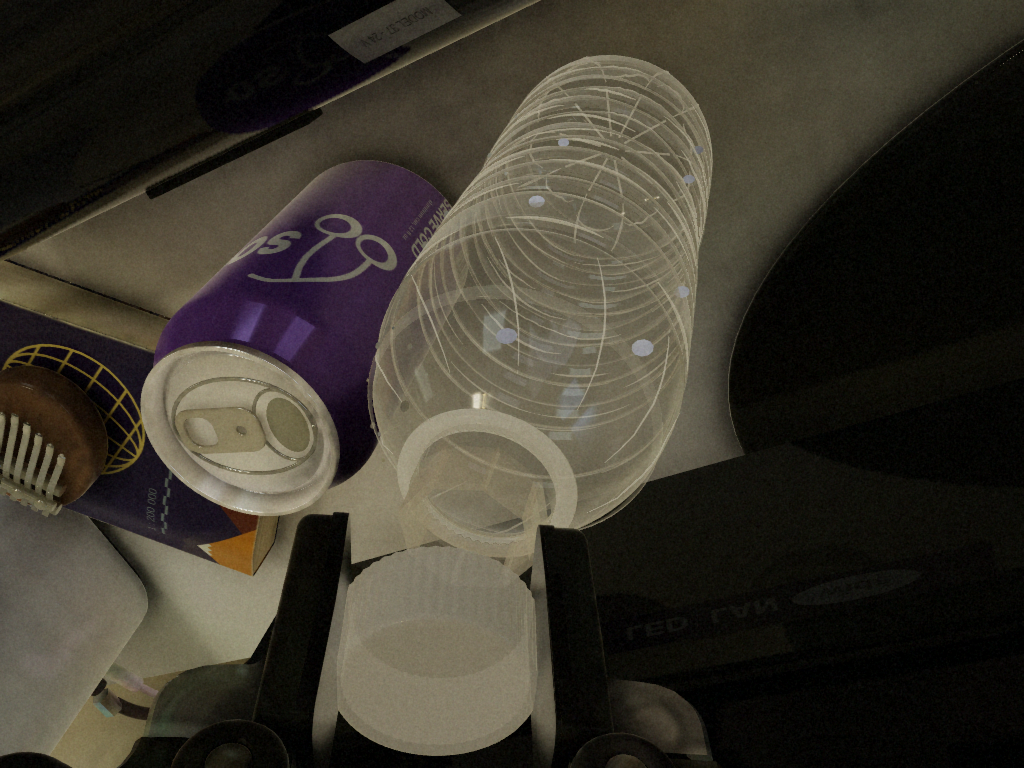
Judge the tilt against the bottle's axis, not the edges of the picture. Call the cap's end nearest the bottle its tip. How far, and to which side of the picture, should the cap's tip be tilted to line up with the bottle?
12° to the right
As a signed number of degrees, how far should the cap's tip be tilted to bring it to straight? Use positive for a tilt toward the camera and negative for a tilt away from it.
+4°
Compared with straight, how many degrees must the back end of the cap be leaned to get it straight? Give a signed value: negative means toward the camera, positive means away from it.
+4°
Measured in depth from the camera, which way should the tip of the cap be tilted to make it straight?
Toward the camera
